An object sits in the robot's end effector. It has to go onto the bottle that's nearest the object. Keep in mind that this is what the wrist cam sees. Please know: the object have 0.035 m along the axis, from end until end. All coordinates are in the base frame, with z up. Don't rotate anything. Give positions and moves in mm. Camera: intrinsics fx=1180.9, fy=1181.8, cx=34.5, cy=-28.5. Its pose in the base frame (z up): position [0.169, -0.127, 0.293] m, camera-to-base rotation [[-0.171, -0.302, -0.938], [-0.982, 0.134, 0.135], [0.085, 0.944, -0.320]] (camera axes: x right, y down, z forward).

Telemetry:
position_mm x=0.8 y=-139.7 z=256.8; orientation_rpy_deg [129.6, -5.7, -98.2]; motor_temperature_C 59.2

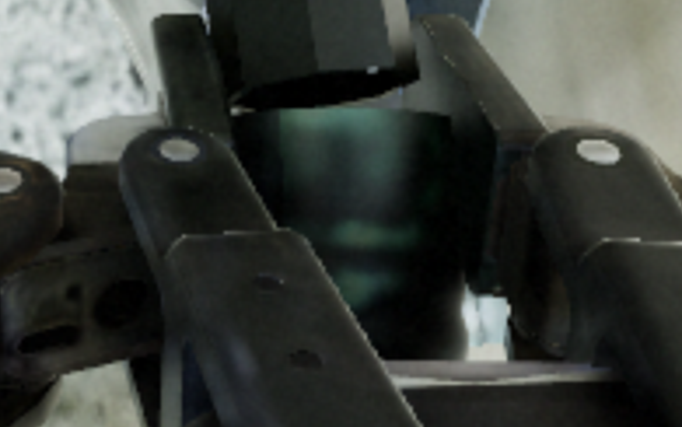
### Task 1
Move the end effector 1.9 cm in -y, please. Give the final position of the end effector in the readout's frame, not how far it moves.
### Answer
x=0.8 y=-158.7 z=256.8

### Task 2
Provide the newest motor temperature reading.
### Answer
59.2 C
